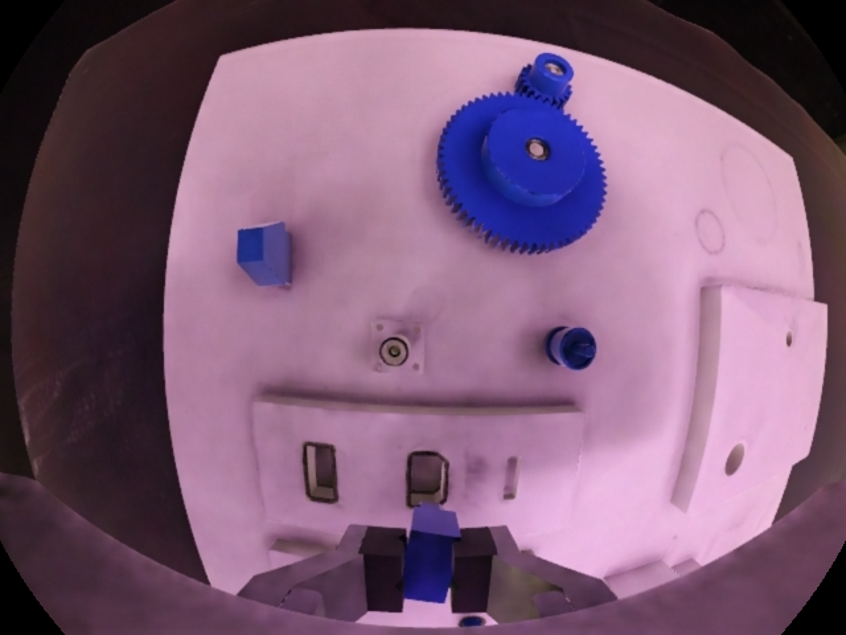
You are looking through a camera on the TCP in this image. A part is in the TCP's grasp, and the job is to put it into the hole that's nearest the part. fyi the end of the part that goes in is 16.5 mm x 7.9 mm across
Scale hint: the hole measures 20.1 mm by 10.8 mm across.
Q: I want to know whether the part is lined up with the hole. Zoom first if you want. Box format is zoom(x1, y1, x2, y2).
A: zoom(310, 410, 530, 630)
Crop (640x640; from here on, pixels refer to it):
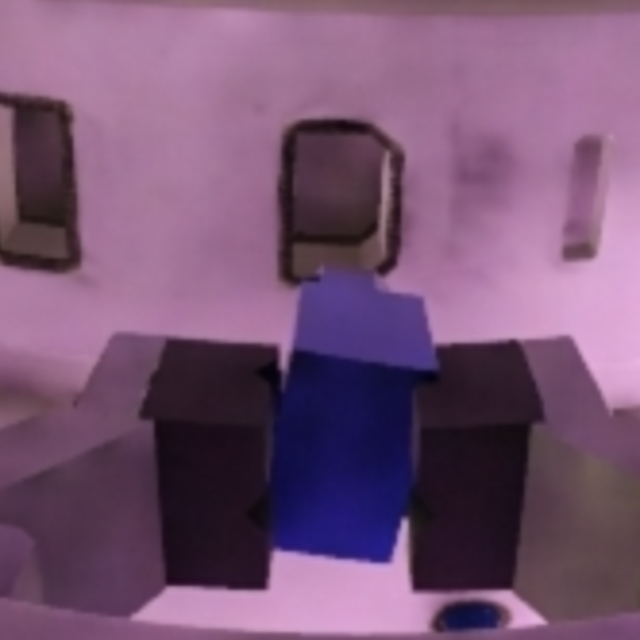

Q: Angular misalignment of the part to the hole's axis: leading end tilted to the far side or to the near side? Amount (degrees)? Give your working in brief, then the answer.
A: If it were straight, the part would be seen about 36° from end-on
It's seen about 26° from end-on
Its tail end leans 36 - 26 = 10° to the near side, so its leading end points to the far side
Answer: 10° to the far side

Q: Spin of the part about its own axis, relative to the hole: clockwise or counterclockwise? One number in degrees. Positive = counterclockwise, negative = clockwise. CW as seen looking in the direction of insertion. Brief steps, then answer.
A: Across its leading end, its midline runs from [306, 329] to [380, 339]
Matched to the hole, that would run from [306, 333] to [381, 335]
So it's rolled about 7° clockwise
Answer: -7

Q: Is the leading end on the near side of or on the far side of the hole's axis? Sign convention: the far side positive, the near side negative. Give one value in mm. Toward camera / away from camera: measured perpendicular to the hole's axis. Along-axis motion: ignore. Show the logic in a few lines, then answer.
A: Leading end at [343, 334], hole at [340, 210]
Gap along the axis ≈ 13.2 mm
Pushed straight in, it lands at [341, 271]
Its miss has a component of 61.6 px to the far side
Scale that way ≈ 7.08 px/mm
Offset = 61.6 / 7.08 = 8.7 mm
Answer: 8.7

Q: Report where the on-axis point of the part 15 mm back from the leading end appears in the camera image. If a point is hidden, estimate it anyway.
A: [342, 401]

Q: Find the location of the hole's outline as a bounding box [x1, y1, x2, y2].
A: [292, 132, 390, 281]

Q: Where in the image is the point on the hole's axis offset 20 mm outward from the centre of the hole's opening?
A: [344, 305]

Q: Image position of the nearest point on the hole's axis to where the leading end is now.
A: [343, 269]

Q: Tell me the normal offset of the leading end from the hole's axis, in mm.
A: 8.7
